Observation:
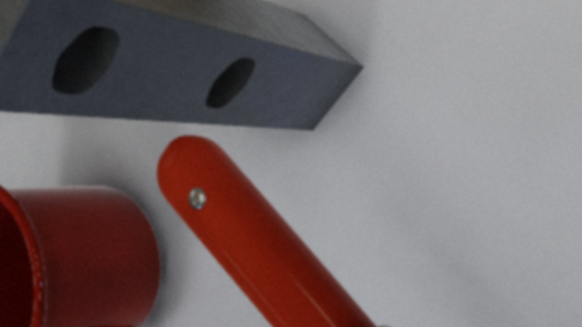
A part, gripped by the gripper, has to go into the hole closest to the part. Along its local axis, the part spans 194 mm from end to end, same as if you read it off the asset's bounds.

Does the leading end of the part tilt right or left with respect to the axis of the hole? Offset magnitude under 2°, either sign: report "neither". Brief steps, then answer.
Leading end at (170, 146)
30 mm back along its center line: (248, 237)
If it were straight, that would be at (247, 239)
The difference has a component of 2.3 px right
At about 4.58 px/mm, that's 2.3 / 4.58 = 0.5 mm
Its tail end leans asin(0.5 / 30) = 1° that way, so its leading end points left
=> neither
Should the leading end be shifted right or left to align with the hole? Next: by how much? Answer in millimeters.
left, 2.6 mm
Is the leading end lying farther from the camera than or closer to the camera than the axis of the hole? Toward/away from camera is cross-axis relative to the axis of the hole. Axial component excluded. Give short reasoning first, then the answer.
Leading end at (170, 146), hole at (85, 61)
Gap along the axis ≈ 26.2 mm
Pushed straight in, it lands at (113, 78)
Its miss has a component of 31.0 px farther from the camera
Scale that way ≈ 2.49 px/mm
Offset = 31.0 / 2.49 = 12.4 mm
=> farther
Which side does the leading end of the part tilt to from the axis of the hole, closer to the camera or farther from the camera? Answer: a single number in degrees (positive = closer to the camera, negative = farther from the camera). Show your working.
If it were straight, the part would be seen about 61° from end-on
It's seen about 61° from end-on
Its tail end leans 61 - 61 = 0°
=> 0
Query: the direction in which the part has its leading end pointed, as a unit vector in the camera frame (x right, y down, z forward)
[-0.60, -0.65, 0.47]
